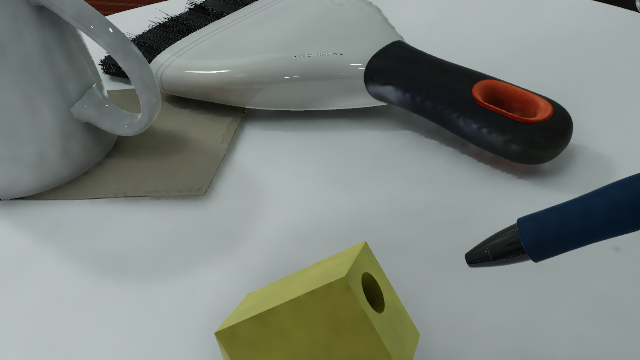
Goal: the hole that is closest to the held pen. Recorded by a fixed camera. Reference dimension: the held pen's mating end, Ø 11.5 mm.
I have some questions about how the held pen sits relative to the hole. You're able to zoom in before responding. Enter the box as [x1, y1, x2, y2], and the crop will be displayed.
[320, 40, 640, 360]
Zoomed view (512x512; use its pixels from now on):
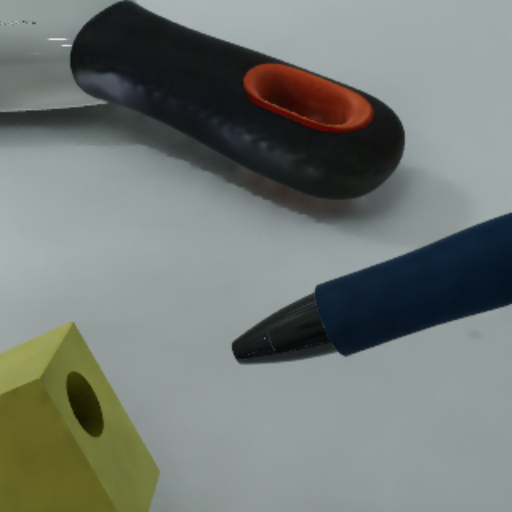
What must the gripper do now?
Tilt the held pen's tail end 3.1° up in the image and 2.8° away from the camera, pivoting on its leading end. Move the held pen 1.8 mm up in the image and 5.7 mm away from the camera. Then slide it straight in.
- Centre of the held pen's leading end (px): (236, 353)
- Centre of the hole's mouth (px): (85, 403)
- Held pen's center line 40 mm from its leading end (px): (497, 263)
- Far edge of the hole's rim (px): (97, 398)
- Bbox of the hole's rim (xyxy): [66, 371, 103, 437]
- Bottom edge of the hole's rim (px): (98, 437)
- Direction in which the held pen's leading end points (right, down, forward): [-0.81, 0.37, 0.45]
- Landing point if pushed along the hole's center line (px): (76, 418)
